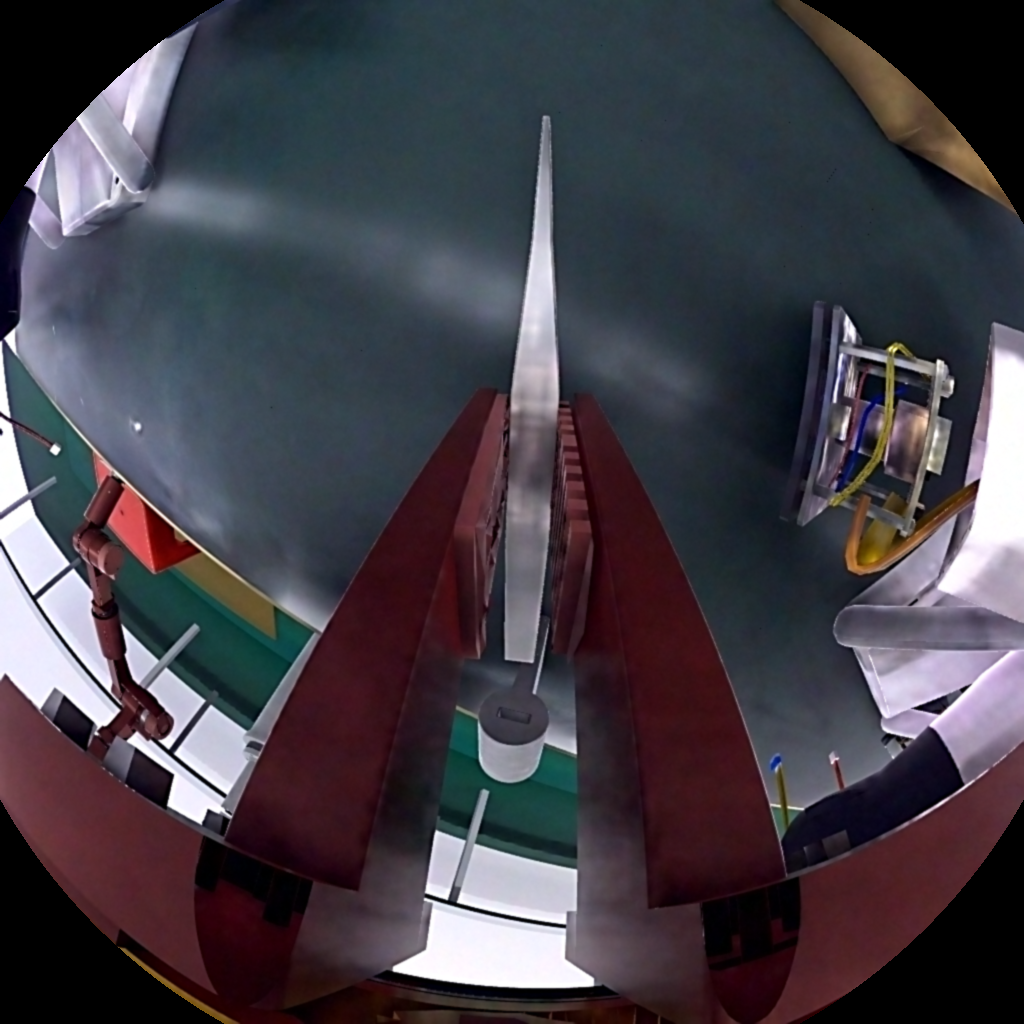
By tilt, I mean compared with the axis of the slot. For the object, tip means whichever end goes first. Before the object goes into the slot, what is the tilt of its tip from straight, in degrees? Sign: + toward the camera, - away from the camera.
-4°
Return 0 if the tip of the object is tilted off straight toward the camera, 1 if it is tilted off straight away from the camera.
1
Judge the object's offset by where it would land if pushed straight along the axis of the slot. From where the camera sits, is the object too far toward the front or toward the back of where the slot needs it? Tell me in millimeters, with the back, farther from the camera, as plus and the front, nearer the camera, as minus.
+2 mm
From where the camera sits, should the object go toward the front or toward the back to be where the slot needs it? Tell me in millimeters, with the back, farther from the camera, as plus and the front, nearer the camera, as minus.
-2 mm
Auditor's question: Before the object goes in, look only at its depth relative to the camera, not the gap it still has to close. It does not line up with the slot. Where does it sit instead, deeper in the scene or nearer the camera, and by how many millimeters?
Deeper in the scene, 2 mm
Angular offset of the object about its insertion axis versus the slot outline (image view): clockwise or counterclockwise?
counterclockwise
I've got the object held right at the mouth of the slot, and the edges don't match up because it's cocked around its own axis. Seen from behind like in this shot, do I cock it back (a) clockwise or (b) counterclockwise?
a
